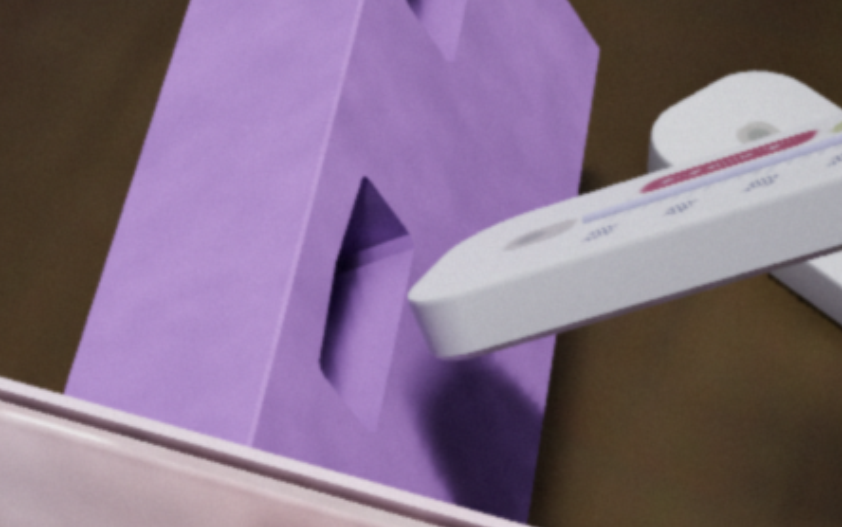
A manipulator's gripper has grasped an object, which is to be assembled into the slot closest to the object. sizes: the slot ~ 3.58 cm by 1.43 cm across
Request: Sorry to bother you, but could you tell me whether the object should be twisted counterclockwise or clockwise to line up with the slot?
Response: Counterclockwise
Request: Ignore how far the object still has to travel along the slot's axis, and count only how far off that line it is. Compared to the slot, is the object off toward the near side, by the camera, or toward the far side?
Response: Toward the far side, 1.5 mm.
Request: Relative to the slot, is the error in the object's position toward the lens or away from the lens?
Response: Away from the lens
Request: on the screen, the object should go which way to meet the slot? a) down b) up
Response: b
